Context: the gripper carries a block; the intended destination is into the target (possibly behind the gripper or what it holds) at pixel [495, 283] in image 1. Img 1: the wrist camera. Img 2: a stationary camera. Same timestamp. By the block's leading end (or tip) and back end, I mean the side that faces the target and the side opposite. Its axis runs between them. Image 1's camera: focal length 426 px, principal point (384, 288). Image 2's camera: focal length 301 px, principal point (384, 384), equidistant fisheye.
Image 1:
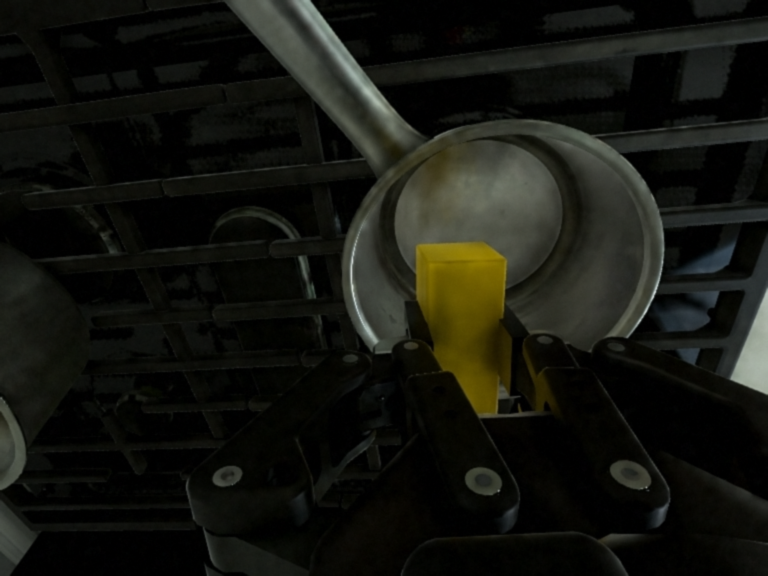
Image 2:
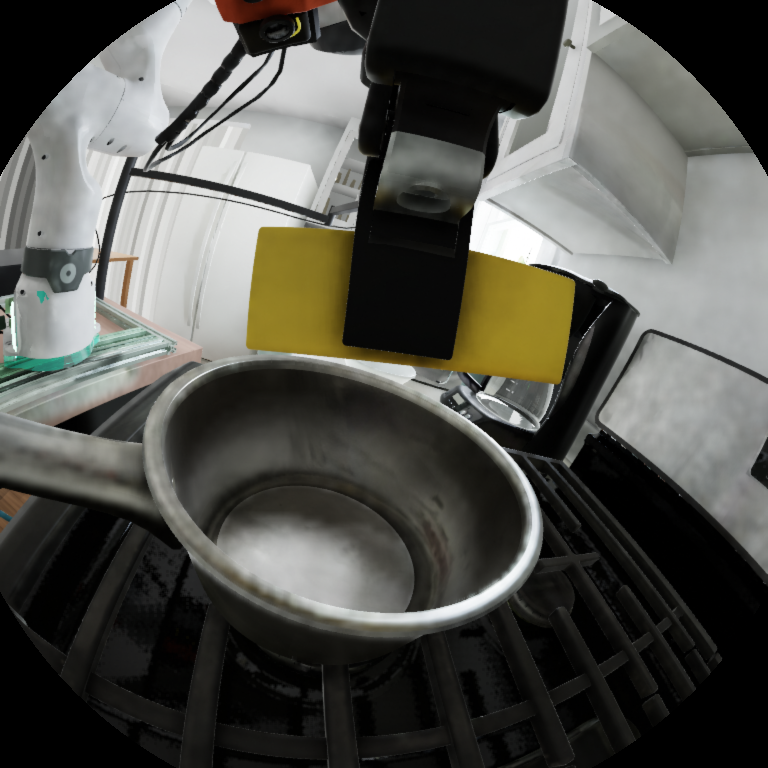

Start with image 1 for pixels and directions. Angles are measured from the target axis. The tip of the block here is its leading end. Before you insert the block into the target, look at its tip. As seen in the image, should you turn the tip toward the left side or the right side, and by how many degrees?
The right side, 10.2 degrees

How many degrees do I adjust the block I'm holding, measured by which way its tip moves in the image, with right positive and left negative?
10.2°

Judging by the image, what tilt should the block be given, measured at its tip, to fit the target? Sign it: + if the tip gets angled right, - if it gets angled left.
10.2°

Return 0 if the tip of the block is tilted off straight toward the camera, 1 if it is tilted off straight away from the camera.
1

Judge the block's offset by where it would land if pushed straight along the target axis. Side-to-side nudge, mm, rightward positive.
25 mm
